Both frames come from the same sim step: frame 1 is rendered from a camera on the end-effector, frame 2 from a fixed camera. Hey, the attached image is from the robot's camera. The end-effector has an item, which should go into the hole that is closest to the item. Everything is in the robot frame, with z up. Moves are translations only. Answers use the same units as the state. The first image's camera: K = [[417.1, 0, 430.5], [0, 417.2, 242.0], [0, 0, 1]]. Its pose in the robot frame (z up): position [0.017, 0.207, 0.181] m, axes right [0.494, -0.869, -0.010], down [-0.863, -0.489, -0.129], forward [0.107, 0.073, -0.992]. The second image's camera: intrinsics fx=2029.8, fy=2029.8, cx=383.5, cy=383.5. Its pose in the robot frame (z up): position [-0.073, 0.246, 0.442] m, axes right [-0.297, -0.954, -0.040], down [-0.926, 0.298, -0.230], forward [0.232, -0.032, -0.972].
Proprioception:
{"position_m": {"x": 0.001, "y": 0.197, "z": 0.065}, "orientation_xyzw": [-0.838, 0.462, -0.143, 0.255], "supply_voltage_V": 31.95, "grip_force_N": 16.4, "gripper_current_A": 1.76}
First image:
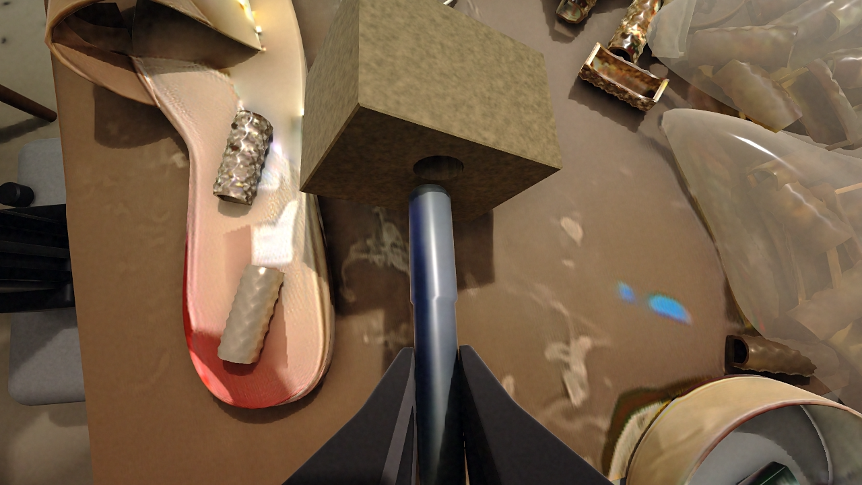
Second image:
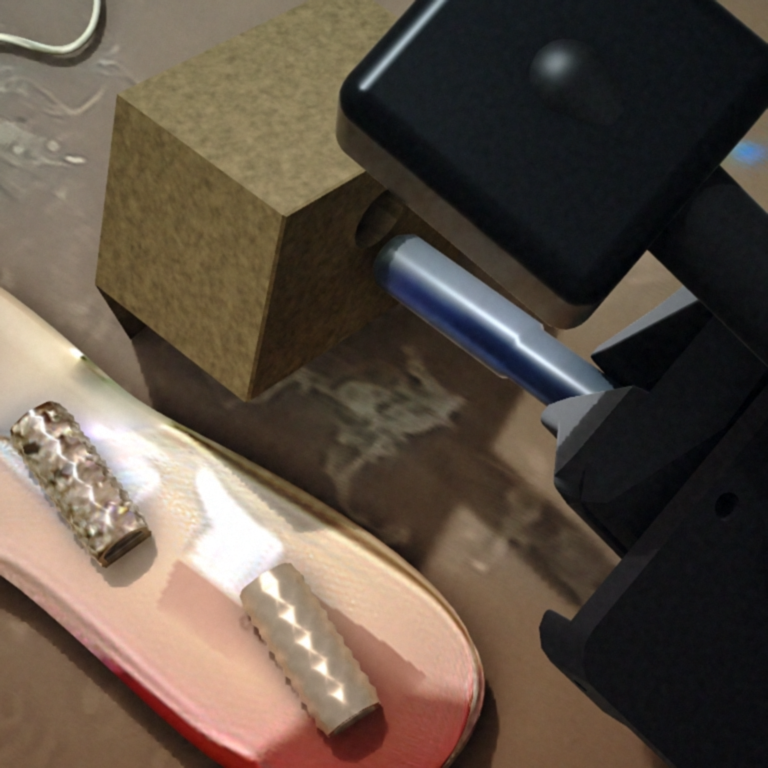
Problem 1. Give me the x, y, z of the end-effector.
{"x": 0.001, "y": 0.197, "z": 0.065}
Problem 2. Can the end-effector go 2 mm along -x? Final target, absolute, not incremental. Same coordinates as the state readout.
{"x": -0.001, "y": 0.197, "z": 0.065}
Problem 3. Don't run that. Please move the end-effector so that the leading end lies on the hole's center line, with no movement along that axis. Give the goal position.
{"x": 0.004, "y": 0.195, "z": 0.074}
